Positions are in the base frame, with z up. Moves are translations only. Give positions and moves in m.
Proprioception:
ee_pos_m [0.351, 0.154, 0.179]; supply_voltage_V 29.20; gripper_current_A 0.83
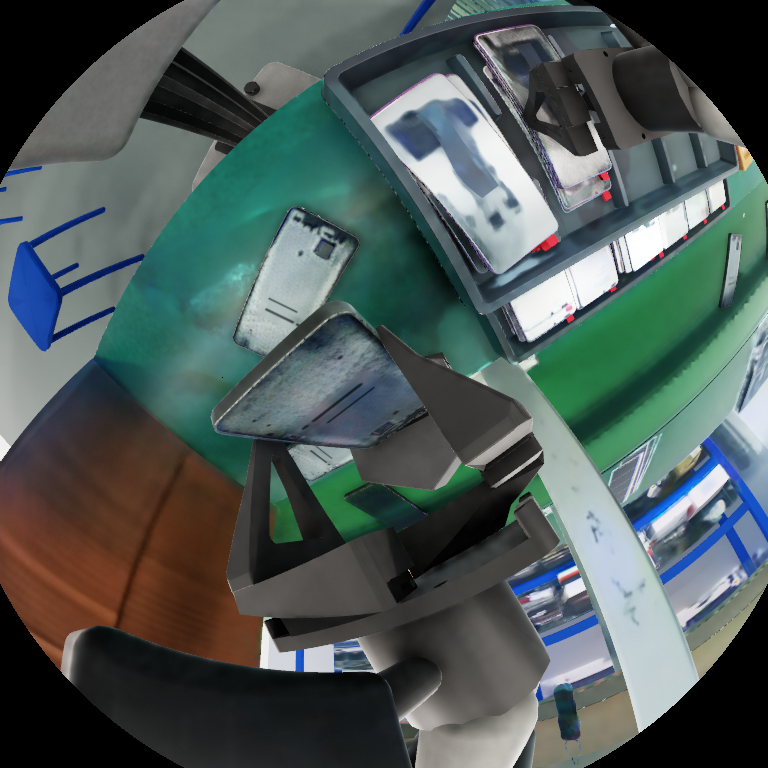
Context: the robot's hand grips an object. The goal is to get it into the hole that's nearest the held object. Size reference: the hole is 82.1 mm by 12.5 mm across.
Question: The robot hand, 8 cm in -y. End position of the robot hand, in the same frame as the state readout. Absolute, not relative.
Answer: [0.351, 0.074, 0.179]
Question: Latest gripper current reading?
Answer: 0.83 A
